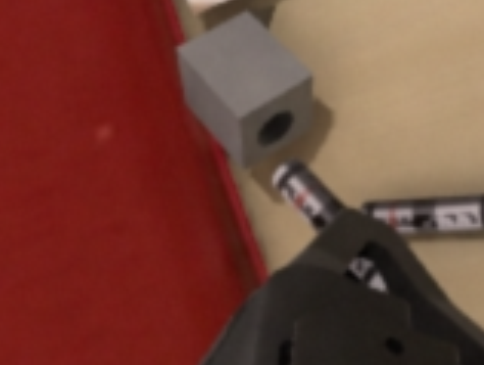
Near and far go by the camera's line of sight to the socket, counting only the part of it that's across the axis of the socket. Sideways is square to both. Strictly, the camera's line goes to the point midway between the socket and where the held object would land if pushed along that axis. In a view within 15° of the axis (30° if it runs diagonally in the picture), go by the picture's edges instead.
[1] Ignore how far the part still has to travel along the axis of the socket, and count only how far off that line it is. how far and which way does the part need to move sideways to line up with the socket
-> 5.9 mm right

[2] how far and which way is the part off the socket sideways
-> 5.9 mm left
